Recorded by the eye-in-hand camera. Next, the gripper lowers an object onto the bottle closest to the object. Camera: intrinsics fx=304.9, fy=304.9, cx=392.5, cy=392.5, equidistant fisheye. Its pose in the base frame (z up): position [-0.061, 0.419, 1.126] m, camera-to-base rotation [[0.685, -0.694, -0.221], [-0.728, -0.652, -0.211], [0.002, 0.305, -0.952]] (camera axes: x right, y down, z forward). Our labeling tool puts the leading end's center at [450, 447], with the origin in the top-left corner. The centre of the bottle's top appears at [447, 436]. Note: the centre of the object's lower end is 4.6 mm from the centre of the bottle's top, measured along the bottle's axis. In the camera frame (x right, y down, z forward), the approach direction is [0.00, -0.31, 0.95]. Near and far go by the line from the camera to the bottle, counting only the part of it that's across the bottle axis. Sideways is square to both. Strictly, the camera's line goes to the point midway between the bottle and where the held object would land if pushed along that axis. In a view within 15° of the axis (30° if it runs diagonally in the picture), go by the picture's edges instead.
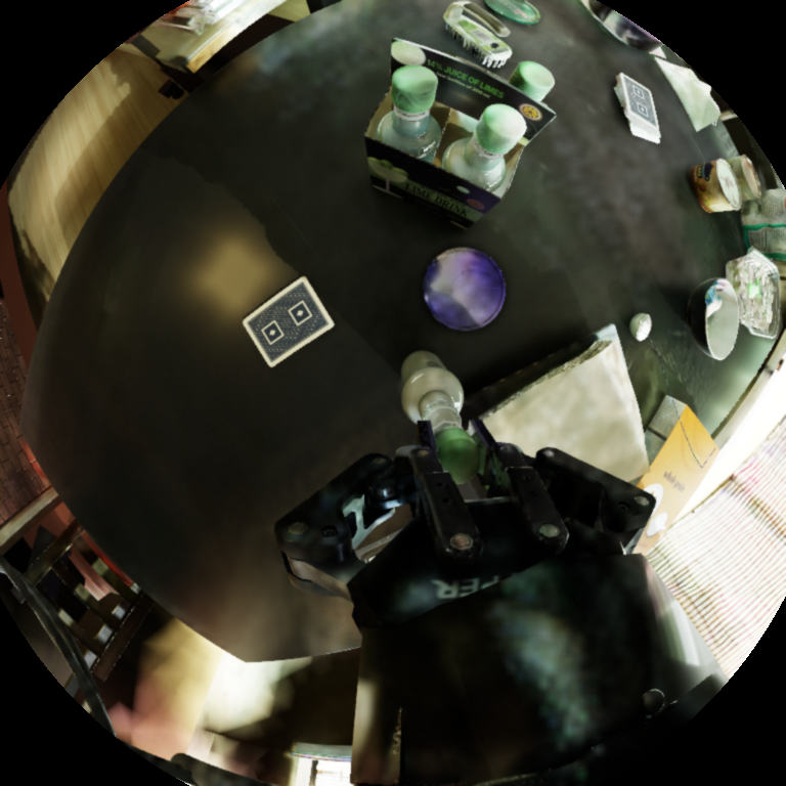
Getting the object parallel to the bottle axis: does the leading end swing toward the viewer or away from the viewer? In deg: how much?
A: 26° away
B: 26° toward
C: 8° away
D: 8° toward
D

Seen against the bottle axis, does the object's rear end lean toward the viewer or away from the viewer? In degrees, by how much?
toward, 8°

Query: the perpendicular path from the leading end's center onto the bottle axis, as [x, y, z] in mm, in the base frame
[2.4, 4.1, 0.0]

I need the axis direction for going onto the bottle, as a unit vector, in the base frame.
[0.00, 0.00, -1.00]

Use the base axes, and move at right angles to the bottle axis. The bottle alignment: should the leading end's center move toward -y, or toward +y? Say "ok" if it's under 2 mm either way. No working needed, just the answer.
+y

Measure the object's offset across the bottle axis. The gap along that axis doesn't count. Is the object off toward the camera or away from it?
away

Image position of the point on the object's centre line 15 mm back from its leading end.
[455, 457]

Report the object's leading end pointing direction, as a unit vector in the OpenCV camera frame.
[0.02, -0.17, 0.99]

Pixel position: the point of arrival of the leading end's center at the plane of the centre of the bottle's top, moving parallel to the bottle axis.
[449, 443]

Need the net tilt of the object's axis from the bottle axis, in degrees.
8°
